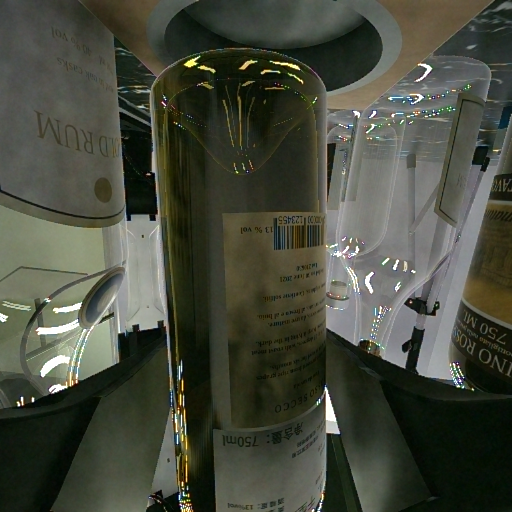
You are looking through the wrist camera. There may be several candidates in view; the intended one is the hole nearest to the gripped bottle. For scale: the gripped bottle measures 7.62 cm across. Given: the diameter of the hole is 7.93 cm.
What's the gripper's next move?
Swing the gripped bottle's rear end 5° left and 8° away from the camera, pivoting on its leading end. Move the gripped bottle 12.6 mm right and 14.9 mm towards the camera. Then guide it straight in.

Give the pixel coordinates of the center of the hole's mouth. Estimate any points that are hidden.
x=271, y=62

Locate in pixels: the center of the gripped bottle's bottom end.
x=239, y=98

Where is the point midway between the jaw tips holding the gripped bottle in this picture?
x=247, y=325

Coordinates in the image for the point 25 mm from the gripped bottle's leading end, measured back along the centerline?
x=241, y=155

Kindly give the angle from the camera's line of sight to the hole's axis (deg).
68

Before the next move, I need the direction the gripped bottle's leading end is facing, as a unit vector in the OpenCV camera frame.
[-0.03, -0.99, -0.11]

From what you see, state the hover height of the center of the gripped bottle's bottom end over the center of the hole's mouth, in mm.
9.0

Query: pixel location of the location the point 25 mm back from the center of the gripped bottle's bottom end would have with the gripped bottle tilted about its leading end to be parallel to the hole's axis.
x=237, y=156

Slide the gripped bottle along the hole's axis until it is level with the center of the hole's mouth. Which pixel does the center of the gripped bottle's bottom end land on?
x=240, y=75
